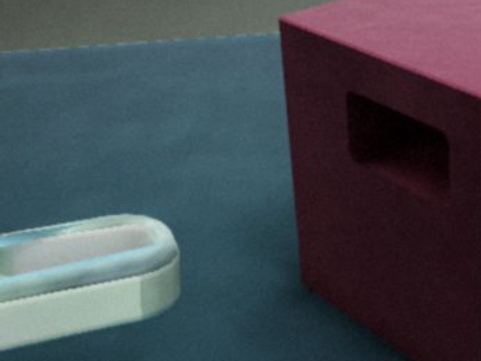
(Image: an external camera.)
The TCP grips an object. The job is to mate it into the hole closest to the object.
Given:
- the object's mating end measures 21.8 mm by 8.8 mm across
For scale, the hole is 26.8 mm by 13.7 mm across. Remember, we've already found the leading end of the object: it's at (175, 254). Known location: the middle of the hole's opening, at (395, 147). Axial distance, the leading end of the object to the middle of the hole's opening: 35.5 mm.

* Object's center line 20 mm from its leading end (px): (44, 280)
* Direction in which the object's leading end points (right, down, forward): [0.85, -0.11, 0.51]
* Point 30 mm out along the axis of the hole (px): (242, 207)
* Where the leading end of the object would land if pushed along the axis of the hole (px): (351, 183)
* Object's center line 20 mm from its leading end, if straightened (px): (53, 304)

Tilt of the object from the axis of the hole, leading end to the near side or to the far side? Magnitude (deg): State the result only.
Near side, 6°

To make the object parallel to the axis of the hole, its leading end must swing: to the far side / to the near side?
Far side

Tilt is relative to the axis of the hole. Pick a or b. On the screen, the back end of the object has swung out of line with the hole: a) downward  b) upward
b

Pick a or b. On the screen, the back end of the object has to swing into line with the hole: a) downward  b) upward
a

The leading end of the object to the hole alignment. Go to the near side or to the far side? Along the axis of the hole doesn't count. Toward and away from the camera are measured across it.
Near side

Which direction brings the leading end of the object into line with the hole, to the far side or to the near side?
Near side
